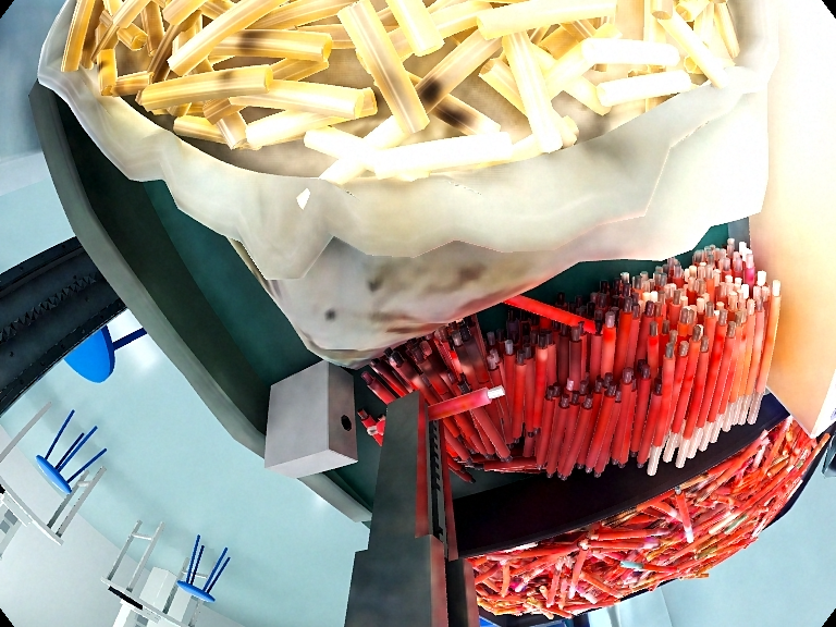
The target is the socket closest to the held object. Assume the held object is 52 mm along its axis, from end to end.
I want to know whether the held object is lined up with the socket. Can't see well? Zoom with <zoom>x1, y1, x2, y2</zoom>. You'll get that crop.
<zoom>310, 380, 420, 490</zoom>
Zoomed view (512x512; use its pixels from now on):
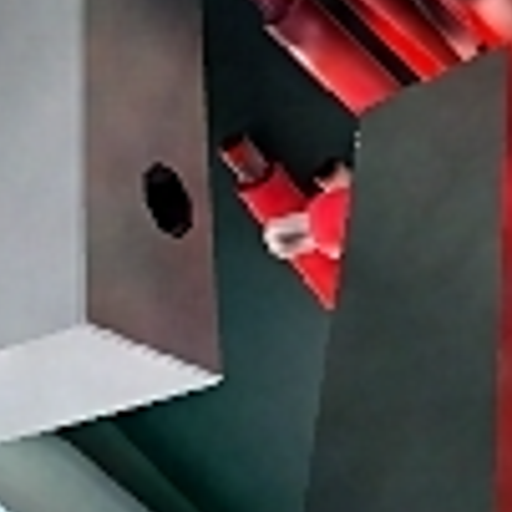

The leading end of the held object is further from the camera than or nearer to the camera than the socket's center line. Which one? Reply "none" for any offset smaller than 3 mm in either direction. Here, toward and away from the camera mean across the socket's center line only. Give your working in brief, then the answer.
Leading end at (274, 240), socket at (168, 200)
Gap along the axis ≈ 11.3 mm
Pushed straight in, it lands at (162, 278)
Its miss has a component of 32.5 px nearer to the camera
Scale that way ≈ 6.66 px/mm
Offset = 32.5 / 6.66 = 4.9 mm
=> Nearer
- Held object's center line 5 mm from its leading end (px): (324, 226)
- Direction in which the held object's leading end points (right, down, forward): [-0.85, 0.38, 0.37]
